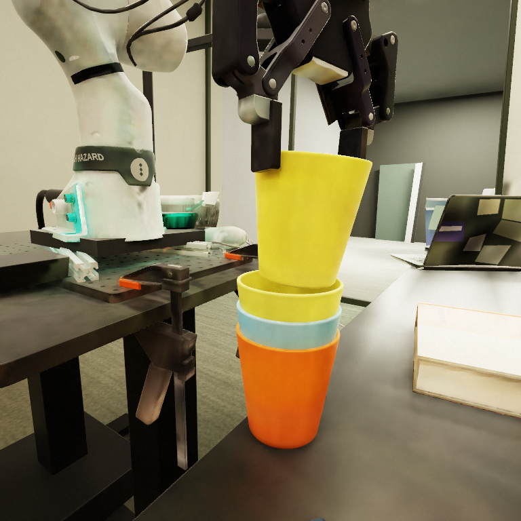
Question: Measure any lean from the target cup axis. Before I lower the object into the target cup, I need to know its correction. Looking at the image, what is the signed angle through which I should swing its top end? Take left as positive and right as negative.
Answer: 4°
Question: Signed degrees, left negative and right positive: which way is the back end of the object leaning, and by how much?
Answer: +4°
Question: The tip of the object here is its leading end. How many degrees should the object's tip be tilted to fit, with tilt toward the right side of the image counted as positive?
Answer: 4°
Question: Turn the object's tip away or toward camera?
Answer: toward
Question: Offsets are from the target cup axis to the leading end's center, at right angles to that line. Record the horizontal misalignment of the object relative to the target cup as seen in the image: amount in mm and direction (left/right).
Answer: 5 mm right
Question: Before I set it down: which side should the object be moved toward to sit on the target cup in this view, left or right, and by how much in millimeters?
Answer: Left, 5 millimeters
